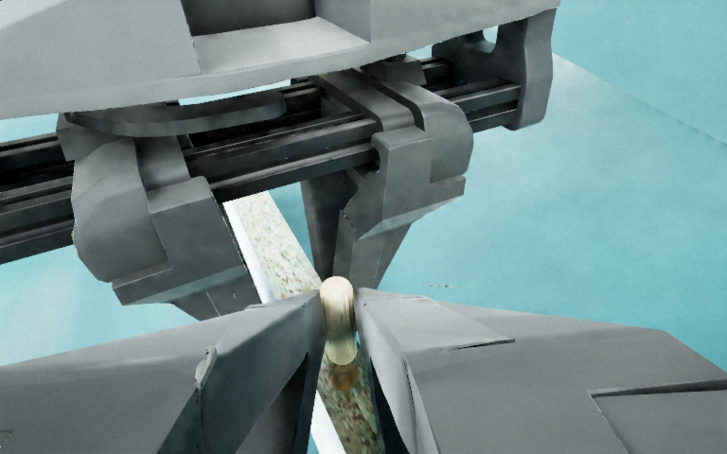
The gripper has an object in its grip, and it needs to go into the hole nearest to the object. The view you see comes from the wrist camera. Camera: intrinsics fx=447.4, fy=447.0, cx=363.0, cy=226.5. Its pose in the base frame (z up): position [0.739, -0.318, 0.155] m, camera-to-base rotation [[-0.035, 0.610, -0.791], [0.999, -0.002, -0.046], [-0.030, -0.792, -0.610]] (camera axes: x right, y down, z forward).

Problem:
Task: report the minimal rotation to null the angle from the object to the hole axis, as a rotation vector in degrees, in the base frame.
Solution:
[-1, 6, 0]
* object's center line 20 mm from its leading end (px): (337, 298)
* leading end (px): (342, 356)
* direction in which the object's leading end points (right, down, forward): [0.04, 0.85, 0.52]
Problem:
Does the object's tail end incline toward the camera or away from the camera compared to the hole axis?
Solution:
away
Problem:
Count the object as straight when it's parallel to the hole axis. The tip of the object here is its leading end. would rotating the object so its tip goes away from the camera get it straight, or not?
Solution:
yes
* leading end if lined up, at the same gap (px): (344, 373)
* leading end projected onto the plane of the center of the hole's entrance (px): (342, 359)
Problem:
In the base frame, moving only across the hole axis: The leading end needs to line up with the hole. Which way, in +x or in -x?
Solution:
+x
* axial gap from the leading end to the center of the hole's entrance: 1.3 mm
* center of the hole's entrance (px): (344, 376)
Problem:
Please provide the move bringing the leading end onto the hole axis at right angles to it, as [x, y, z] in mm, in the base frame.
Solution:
[5.1, 0.9, 0.0]
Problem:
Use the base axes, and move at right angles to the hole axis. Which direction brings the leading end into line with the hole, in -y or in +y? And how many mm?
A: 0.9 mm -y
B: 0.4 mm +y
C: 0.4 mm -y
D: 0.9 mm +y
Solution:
D
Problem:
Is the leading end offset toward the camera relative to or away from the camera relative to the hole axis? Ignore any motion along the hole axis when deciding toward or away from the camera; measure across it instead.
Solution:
away
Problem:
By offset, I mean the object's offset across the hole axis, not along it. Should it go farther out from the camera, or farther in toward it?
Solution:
Farther in toward the camera, 5.1 mm.
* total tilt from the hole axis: 6.2°
